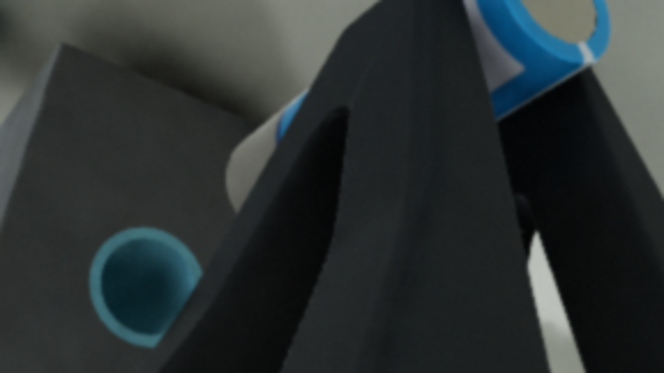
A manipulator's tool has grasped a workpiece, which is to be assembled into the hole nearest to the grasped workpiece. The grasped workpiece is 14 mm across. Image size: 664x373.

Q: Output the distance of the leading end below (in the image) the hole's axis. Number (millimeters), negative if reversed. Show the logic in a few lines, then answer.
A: Leading end at [270, 192], hole at [149, 285]
Gap along the axis ≈ 34.5 mm
Pushed straight in, it lands at [156, 274]
Its miss has a component of 12.4 px up in the image
Scale that way ≈ 6.47 px/mm
Offset = 12.4 / 6.47 = 1.9 mm
Final answer: -1.9
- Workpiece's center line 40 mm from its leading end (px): [480, 44]
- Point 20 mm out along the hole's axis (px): [209, 242]
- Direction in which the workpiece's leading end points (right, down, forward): [-0.56, 0.41, 0.72]
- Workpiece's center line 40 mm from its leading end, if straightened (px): [477, 41]
